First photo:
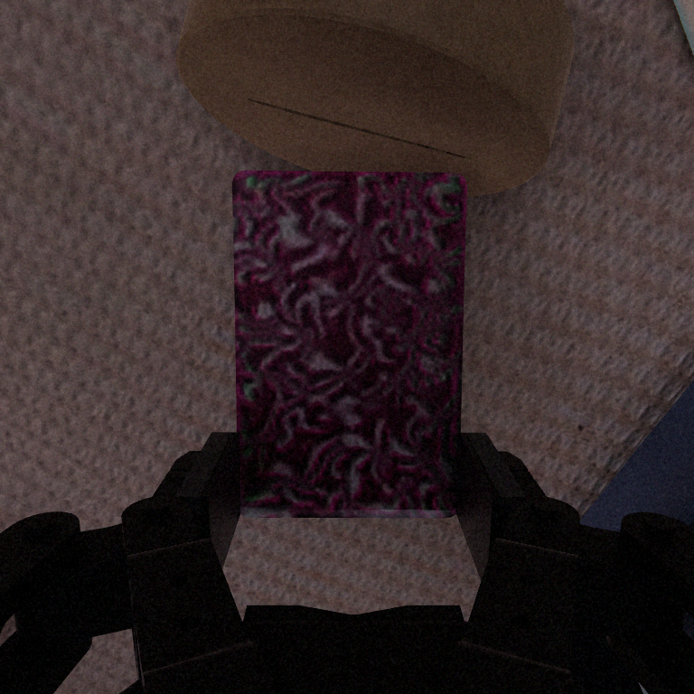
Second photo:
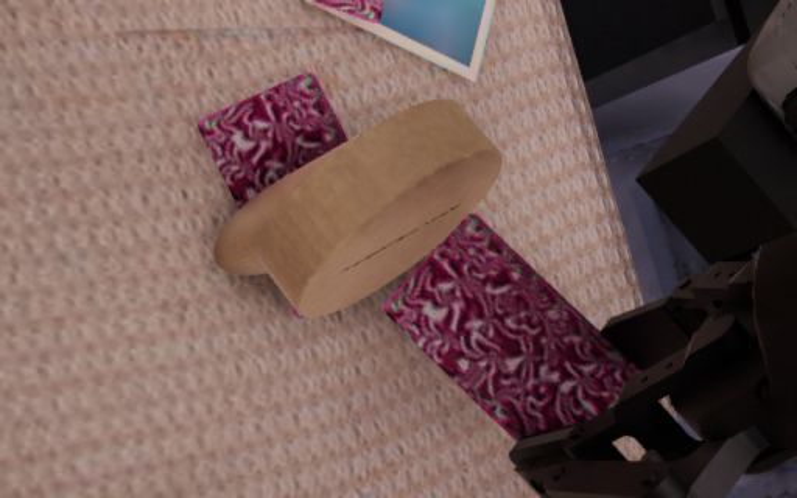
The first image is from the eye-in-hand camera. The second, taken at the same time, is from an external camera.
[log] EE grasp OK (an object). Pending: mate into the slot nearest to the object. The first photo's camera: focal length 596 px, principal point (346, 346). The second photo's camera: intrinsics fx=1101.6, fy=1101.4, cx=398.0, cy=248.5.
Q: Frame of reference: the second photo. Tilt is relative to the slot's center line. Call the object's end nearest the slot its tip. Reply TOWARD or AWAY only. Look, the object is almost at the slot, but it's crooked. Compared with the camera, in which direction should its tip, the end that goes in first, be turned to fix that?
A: AWAY
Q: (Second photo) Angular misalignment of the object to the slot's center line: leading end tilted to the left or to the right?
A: Left
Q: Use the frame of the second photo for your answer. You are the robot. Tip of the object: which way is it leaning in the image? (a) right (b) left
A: b
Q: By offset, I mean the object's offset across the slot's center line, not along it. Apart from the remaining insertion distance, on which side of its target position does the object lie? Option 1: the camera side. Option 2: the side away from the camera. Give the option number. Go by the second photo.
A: 1
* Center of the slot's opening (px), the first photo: (360, 129)
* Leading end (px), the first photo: (350, 171)
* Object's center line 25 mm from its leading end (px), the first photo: (349, 275)
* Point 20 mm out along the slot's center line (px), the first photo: (340, 206)
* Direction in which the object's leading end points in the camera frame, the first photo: [0.01, -0.99, -0.11]
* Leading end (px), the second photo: (428, 257)
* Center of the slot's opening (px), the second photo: (402, 237)
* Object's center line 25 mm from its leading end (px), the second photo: (479, 306)
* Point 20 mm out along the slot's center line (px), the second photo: (436, 280)
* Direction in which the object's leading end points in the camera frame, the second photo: [-0.72, -0.69, 0.00]
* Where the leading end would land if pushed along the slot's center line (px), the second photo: (407, 230)
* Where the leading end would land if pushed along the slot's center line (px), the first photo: (363, 122)
